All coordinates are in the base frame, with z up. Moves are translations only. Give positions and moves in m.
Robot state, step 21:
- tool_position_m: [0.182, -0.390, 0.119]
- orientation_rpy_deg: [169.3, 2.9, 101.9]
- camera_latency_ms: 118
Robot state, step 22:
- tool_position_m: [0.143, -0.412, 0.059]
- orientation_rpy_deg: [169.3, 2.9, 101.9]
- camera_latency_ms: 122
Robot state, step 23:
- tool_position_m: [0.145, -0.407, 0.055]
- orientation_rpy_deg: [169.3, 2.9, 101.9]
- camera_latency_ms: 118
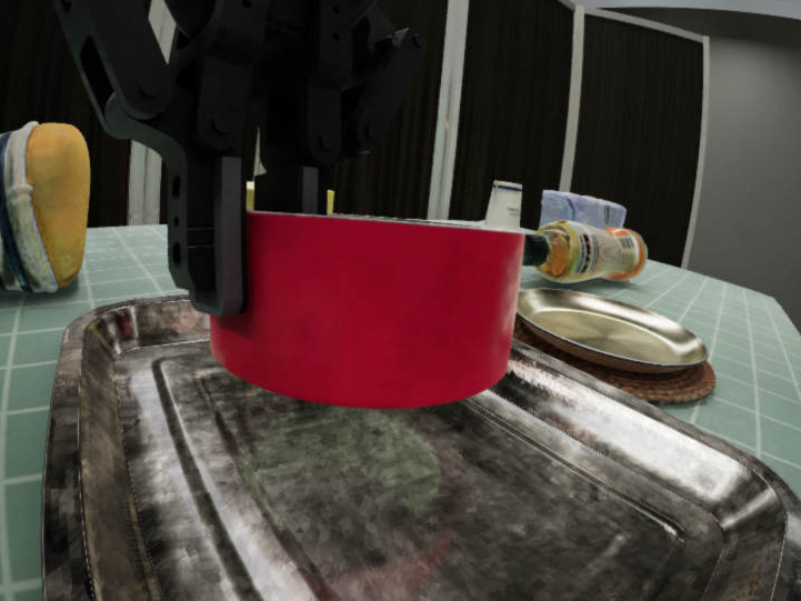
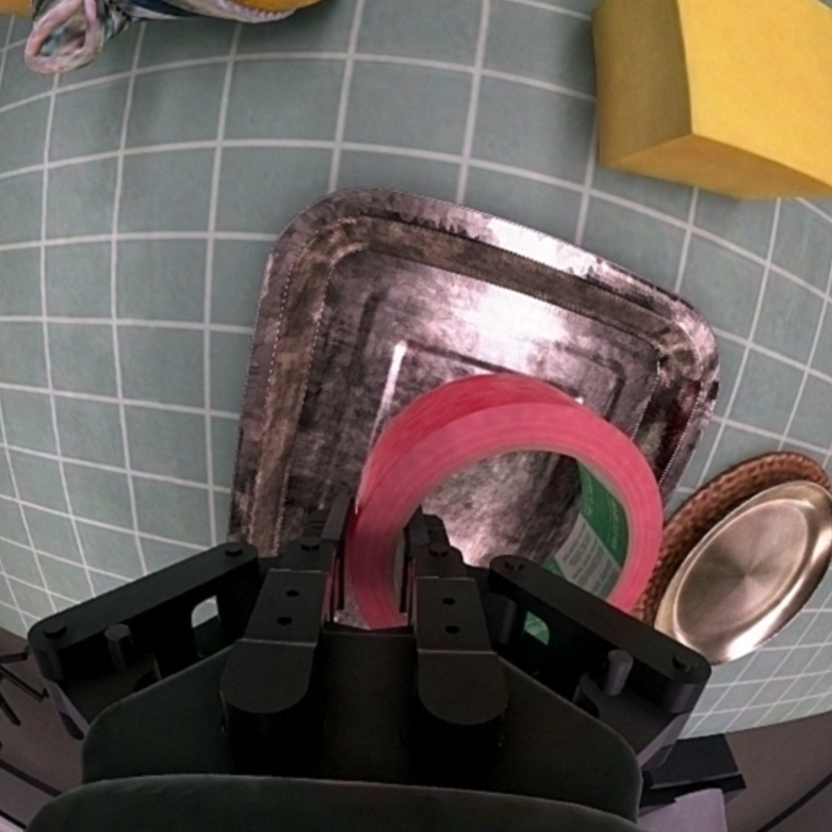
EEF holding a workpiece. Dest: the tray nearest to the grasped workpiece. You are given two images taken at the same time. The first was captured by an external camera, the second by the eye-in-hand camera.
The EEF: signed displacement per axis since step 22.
[0.002, 0.005, -0.004]

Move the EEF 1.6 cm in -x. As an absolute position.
[0.129, -0.407, 0.055]

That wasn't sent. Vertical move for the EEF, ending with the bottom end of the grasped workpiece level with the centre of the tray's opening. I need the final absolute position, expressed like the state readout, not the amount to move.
[0.145, -0.407, 0.044]
